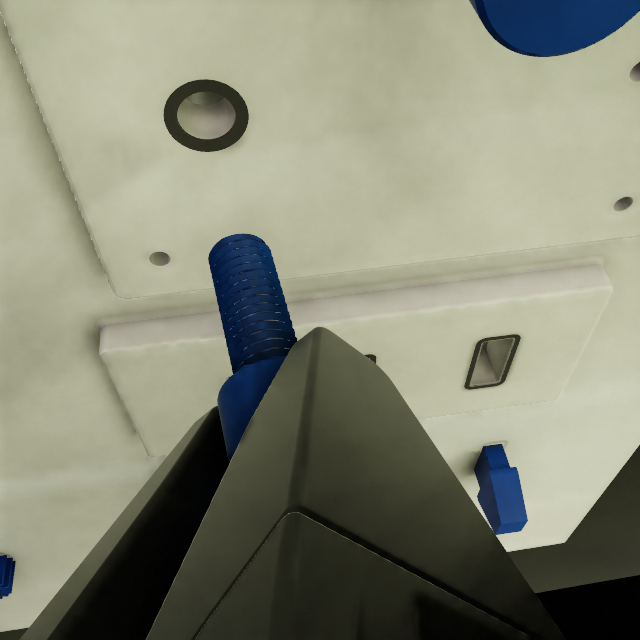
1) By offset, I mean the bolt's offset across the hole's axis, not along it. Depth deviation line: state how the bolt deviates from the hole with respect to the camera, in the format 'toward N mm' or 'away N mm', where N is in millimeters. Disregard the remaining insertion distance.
away 2 mm
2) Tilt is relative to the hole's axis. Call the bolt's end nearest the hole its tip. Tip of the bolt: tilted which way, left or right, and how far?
6° to the left
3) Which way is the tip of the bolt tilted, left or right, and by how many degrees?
Left, 6 degrees
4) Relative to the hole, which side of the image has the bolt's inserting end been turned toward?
Left
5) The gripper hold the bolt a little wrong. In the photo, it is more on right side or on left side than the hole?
Right side
